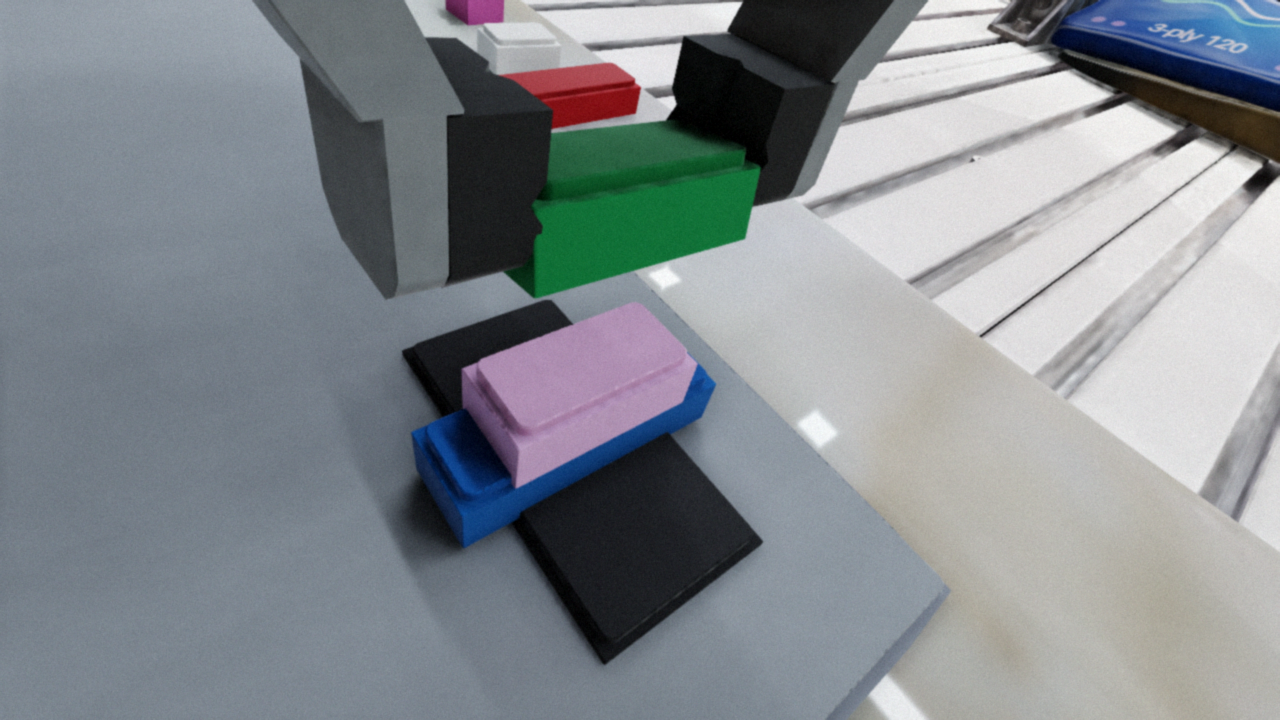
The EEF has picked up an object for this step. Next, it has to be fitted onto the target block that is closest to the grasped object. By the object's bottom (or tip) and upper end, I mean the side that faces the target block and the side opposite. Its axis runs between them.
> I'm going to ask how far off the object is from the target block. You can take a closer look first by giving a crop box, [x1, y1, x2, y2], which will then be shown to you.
[350, 100, 840, 590]
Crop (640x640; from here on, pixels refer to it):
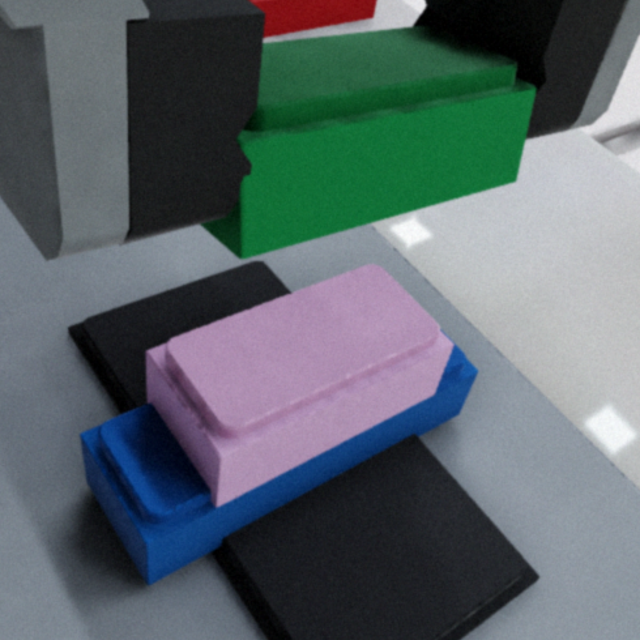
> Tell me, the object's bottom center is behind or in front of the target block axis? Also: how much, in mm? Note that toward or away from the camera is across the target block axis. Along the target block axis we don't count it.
behind, 2.4 mm
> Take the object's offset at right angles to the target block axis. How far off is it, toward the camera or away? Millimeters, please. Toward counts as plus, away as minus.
-2.4 mm
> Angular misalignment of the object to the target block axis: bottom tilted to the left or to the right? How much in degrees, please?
right, 6 deg
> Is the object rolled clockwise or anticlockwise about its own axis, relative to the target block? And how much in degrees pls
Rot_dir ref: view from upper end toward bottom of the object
clockwise, 1 deg
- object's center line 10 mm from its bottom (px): [352, 76]
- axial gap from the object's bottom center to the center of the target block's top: 19.6 mm
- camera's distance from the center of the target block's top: 8.7 cm
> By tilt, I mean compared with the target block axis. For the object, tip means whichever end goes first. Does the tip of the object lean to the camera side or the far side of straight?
It leans to the camera side, by 11°.
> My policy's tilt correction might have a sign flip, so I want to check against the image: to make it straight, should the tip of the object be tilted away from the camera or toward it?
The tip should be tilted away from the camera.
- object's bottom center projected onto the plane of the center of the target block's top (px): [315, 321]
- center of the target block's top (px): [310, 335]
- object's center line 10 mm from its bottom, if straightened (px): [363, 87]
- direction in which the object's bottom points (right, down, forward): [-0.10, 0.81, 0.58]
